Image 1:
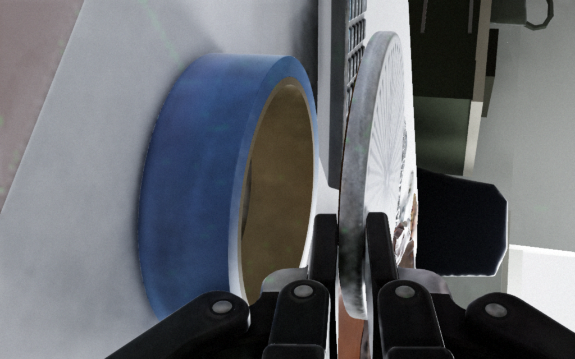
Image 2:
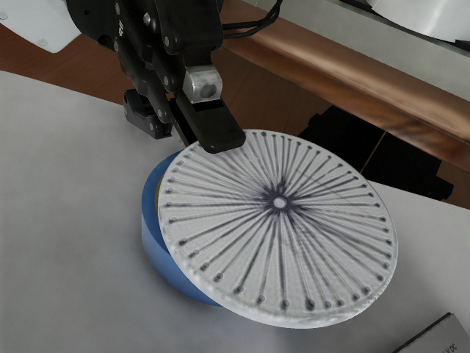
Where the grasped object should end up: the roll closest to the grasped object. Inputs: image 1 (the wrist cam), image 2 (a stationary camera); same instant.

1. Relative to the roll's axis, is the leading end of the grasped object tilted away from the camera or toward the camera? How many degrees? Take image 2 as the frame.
toward, 1°
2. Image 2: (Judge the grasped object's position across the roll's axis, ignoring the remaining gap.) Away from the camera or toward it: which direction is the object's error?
Toward the camera.
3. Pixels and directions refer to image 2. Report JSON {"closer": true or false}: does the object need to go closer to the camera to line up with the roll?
{"closer": false}
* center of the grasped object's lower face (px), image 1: [366, 175]
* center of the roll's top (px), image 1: [283, 202]
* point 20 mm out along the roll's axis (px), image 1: [342, 209]
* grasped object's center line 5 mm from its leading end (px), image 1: [379, 176]
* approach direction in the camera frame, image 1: [-0.95, -0.10, 0.28]
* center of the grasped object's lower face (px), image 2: [276, 212]
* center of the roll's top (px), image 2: [234, 199]
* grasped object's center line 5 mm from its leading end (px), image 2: [279, 205]
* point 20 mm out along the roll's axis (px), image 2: [241, 173]
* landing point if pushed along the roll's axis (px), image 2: [264, 241]
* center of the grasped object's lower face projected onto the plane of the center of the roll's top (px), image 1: [307, 169]
